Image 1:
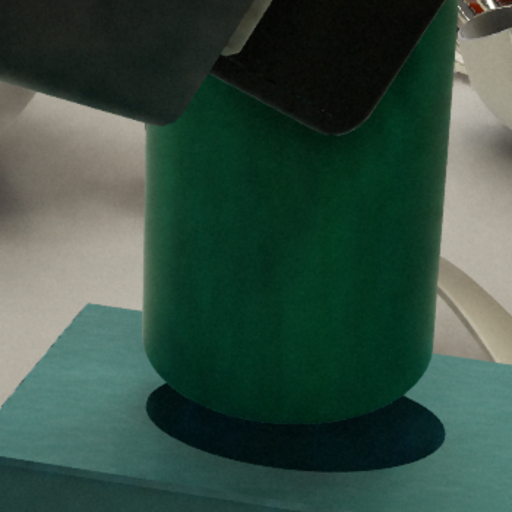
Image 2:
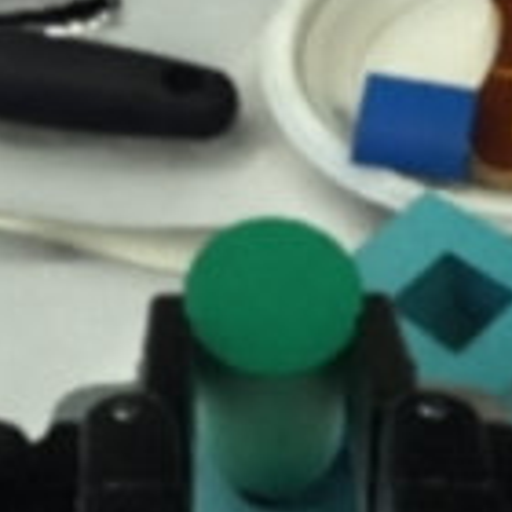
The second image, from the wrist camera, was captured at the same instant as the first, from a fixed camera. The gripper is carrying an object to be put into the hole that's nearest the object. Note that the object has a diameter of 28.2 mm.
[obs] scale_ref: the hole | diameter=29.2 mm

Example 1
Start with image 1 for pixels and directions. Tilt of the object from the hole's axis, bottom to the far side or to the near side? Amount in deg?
far side, 16°

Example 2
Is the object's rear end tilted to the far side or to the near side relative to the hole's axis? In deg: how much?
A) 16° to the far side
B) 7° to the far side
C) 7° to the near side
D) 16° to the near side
D

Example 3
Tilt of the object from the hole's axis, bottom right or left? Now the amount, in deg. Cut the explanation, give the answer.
right, 2°

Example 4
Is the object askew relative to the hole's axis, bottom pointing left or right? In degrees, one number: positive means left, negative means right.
-2

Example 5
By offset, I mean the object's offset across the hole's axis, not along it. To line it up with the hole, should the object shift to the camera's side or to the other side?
the camera's side

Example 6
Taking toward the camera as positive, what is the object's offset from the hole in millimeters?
-2.5 mm

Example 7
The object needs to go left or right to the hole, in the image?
Right

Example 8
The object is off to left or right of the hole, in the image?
Left

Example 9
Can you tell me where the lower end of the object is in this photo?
[286, 342]

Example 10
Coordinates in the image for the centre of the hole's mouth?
[295, 418]

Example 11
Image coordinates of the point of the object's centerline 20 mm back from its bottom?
[295, 166]

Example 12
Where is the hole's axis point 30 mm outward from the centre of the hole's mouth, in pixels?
[325, 120]

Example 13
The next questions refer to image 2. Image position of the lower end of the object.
[268, 426]

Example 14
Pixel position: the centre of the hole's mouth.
[288, 445]

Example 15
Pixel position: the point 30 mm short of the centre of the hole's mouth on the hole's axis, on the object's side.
[261, 358]

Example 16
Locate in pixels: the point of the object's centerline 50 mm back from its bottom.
[272, 315]

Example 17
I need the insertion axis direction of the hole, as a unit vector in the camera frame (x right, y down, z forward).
[0.25, 0.71, 0.66]

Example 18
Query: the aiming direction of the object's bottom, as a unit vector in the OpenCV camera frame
[0.07, 0.56, 0.83]

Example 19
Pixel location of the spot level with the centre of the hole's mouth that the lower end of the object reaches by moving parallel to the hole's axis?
[274, 445]

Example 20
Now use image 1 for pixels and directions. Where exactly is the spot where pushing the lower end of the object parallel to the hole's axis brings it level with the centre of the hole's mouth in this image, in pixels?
[280, 408]
